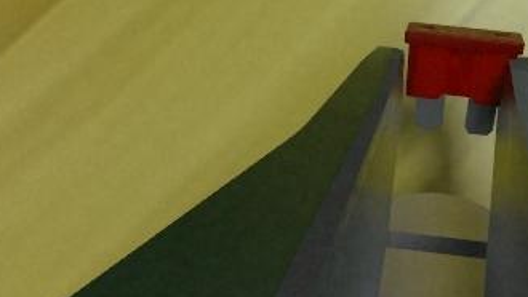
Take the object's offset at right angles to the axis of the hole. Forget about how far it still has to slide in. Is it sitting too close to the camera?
No
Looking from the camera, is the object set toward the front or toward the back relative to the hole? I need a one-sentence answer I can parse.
It is set toward the back.
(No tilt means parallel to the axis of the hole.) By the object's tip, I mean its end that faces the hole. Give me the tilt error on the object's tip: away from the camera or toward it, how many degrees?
Away from the camera, 5°
